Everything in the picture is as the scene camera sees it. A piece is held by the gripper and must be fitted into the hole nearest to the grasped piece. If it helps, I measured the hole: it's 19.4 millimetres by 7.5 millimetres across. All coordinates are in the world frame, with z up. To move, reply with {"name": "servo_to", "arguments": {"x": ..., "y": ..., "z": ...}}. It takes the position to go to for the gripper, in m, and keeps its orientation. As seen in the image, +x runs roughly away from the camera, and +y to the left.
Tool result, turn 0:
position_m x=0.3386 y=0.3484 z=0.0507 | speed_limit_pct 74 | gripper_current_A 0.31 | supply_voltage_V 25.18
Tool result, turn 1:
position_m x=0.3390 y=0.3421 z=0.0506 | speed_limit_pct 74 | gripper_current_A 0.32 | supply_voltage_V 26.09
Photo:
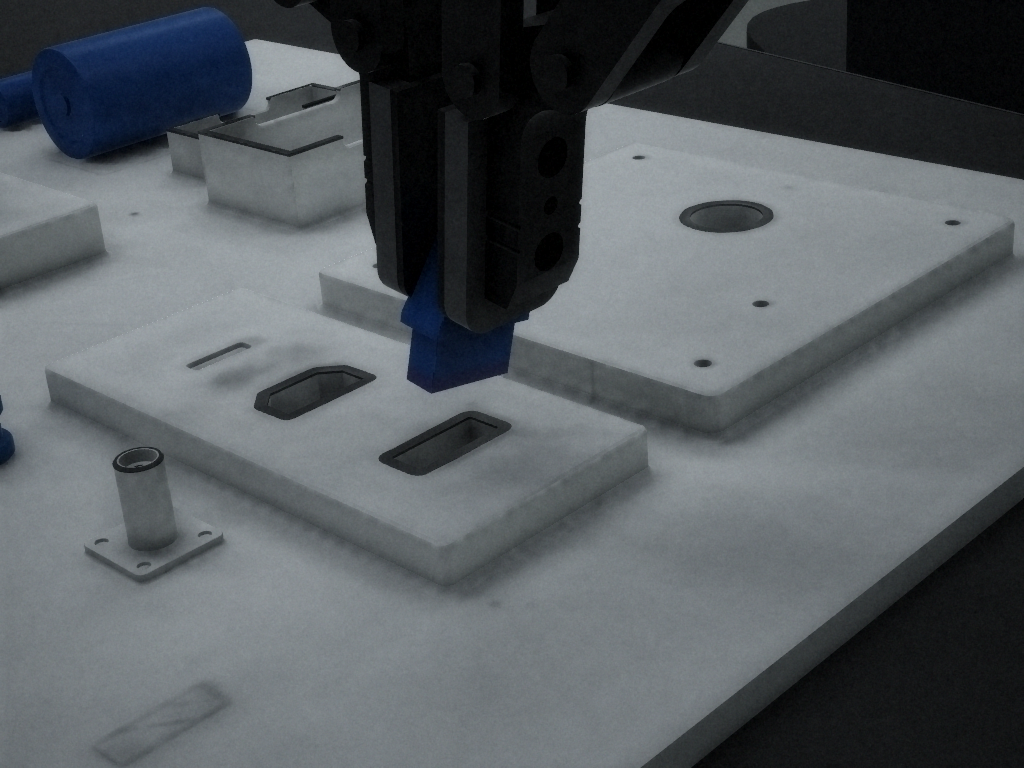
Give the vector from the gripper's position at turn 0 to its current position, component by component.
x=0.0004 y=-0.0063 z=-0.0001
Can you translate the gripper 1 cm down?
{"name": "servo_to", "arguments": {"x": 0.3390, "y": 0.3421, "z": 0.0406}}
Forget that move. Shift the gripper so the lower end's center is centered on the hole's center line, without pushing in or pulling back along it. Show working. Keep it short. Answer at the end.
Now at x=0.3390 y=0.3421 z=0.0506
Move by x=0.0008 y=0.0031 z=0.0000
x: 0.3390 + 0.0008 = 0.3398
y: 0.3421 + 0.0031 = 0.3452
z: 0.0506 + 0.0000 = 0.0506
Answer: {"name": "servo_to", "arguments": {"x": 0.3398, "y": 0.3452, "z": 0.0506}}
